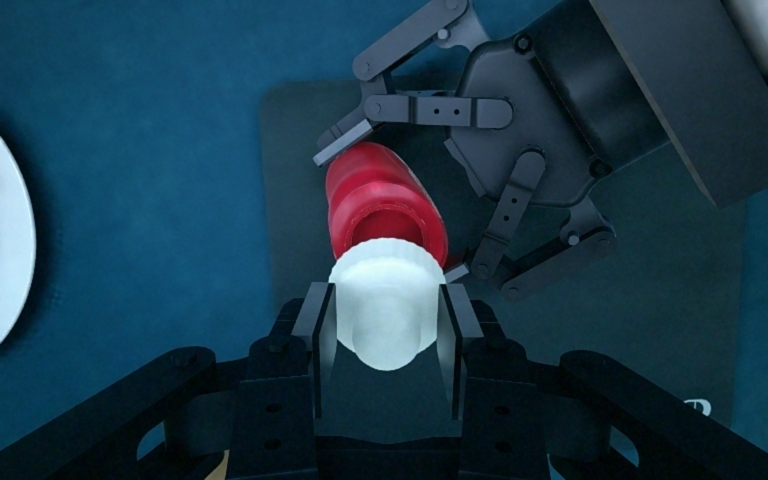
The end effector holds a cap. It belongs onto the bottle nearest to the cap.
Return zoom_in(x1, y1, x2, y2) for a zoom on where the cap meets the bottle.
zoom_in(250, 170, 480, 400)
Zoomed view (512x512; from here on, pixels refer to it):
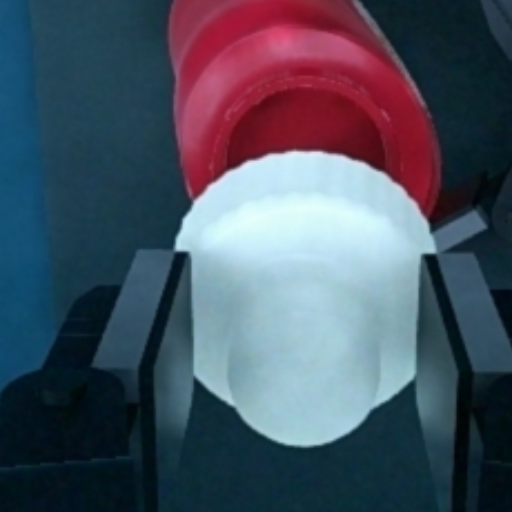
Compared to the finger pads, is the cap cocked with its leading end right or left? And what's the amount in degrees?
0 degrees
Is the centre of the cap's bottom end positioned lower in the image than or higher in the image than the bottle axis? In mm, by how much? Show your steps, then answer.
Leading end at (305, 267), bottle at (306, 170)
Gap along the axis ≈ 12.2 mm
Pushed straight on, it lands at (305, 247)
Its miss has a component of 77.0 px down in the image
Scale that way ≈ 6.25 px/mm
Offset = 77.0 / 6.25 = 12.3 mm
Final answer: 12.3 mm lower
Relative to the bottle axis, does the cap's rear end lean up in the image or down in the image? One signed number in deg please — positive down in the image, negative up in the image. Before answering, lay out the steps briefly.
Leading end at (305, 267)
30 mm back along its center line: (303, 394)
If it were straight, that would be at (304, 330)
The difference has a component of 68.3 px down in the image
At about 7.77 px/mm, that's 68.3 / 7.77 = 8.8 mm
Its rear end leans asin(8.8 / 30) = 17° that way, so its leading end points up in the image
Final answer: +17
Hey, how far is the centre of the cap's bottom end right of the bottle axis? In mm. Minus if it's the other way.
-0.2
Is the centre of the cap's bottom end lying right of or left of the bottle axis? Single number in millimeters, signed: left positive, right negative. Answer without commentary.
+0.2
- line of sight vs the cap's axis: 32 degrees
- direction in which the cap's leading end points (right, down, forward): [0.01, -0.44, 0.90]
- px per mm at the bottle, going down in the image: 6.3
